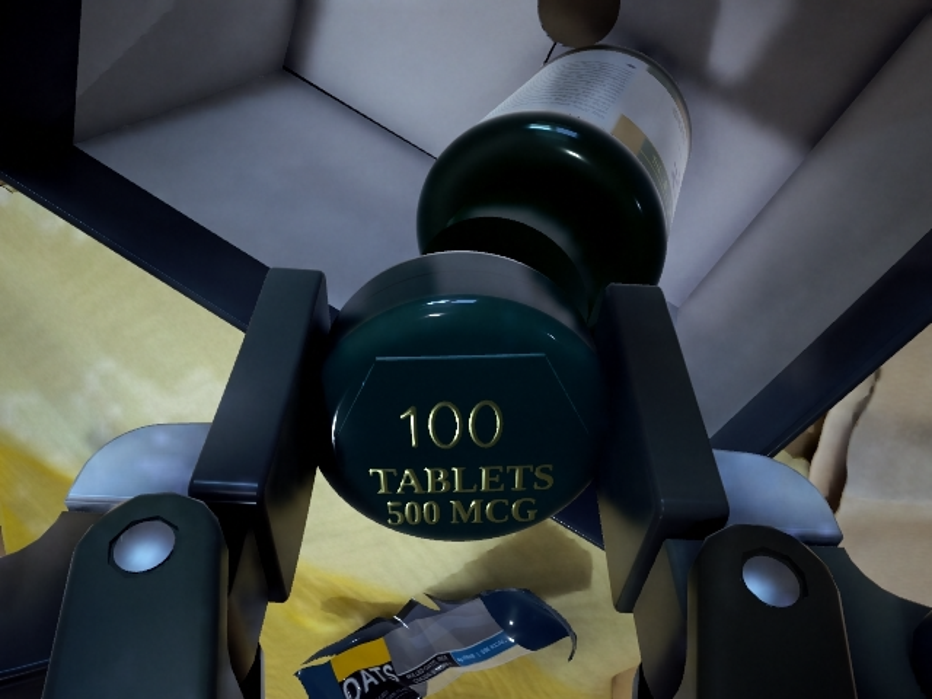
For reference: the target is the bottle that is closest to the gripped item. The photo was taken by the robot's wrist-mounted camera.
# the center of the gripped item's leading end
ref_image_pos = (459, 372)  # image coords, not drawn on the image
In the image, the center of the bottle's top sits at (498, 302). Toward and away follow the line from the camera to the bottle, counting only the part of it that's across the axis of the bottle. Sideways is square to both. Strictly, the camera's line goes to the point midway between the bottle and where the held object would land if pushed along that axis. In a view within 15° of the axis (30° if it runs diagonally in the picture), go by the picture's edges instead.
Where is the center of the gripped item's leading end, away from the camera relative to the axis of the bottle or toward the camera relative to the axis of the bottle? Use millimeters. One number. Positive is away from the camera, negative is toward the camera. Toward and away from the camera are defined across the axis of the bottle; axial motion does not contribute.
0

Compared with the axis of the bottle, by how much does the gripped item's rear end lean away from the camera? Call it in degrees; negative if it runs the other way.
-10.6

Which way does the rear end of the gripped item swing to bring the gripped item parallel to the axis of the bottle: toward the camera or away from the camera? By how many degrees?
10.6 deg away

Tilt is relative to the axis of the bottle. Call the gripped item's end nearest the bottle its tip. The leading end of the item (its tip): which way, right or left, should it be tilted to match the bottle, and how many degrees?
Right, 18.1°

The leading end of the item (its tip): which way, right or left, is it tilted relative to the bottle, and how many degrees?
Left, 18.1°
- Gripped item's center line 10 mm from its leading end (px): (461, 414)
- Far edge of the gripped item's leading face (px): (409, 466)
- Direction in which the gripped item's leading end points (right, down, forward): [-0.03, -0.53, 0.85]
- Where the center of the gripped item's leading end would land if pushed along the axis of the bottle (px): (500, 304)
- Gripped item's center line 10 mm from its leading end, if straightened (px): (434, 413)
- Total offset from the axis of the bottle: 1 mm
